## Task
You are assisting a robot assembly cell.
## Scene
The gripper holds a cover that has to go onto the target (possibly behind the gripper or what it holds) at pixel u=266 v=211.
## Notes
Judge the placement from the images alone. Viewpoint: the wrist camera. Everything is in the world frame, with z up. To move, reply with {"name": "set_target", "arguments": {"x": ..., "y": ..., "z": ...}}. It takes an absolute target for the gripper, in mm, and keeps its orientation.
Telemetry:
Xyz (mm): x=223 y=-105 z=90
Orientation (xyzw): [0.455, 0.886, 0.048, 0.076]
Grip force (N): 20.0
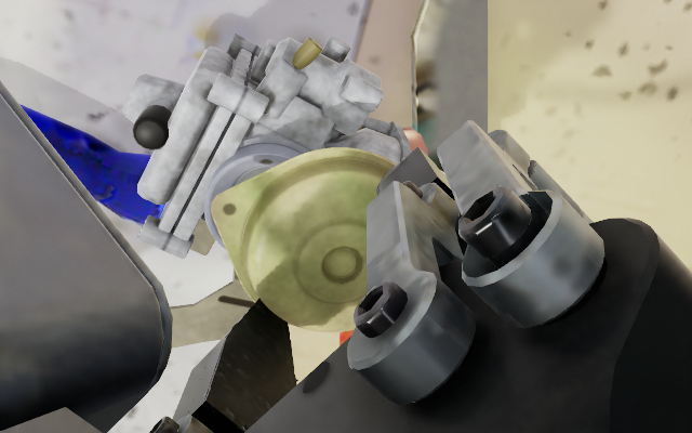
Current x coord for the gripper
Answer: 223 mm
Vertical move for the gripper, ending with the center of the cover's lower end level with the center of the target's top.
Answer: {"name": "set_target", "arguments": {"x": 223, "y": -105, "z": 76}}
